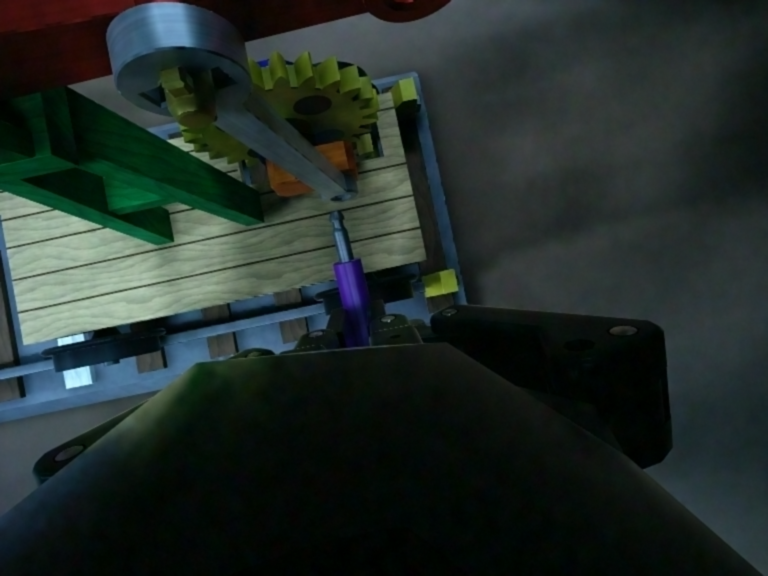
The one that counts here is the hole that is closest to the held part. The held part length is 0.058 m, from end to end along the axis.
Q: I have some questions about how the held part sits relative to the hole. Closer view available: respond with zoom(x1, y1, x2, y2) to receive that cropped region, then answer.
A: zoom(260, 180, 380, 300)
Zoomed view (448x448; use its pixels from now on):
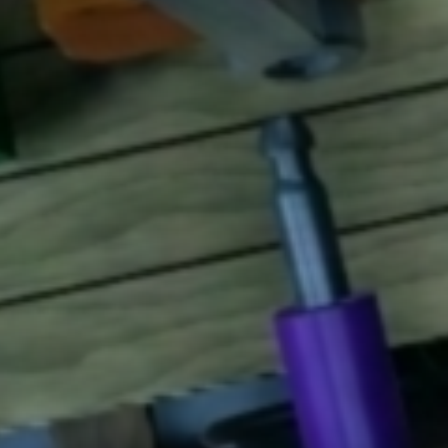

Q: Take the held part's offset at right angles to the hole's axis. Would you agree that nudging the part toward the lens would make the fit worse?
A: Yes

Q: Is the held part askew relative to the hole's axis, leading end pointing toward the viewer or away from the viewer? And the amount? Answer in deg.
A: 12 degrees toward

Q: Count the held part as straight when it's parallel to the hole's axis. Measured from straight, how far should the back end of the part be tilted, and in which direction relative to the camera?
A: 12°, toward the camera
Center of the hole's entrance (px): (300, 65)
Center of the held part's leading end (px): (280, 117)
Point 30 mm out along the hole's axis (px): (358, 342)
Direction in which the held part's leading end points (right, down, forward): [-0.22, -0.96, -0.19]
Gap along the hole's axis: 5.6 mm
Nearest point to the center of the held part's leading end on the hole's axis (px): (311, 117)
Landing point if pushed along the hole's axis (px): (269, 64)
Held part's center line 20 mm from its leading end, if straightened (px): (319, 305)
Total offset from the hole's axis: 4.3 mm
